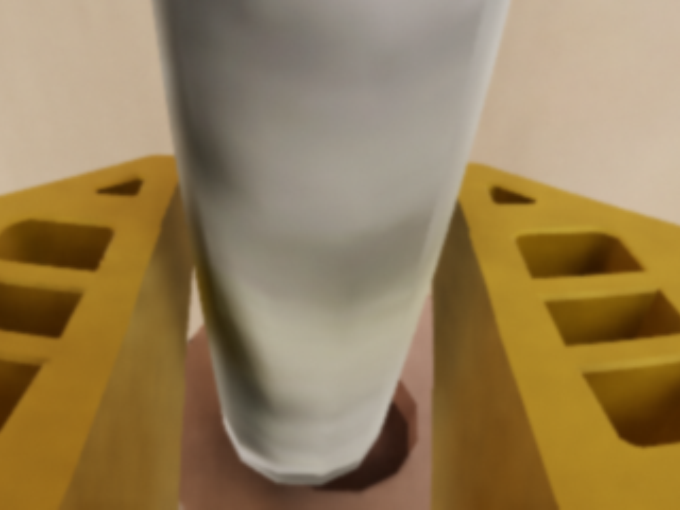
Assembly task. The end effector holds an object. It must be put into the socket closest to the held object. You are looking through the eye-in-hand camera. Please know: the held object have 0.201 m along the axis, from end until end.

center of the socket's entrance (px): (340, 421)
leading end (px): (302, 415)
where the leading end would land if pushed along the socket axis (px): (302, 419)
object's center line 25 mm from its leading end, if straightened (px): (307, 363)
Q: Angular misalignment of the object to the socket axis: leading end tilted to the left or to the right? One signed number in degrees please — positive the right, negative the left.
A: -1
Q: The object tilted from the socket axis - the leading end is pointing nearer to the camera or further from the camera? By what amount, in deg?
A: 1 deg further
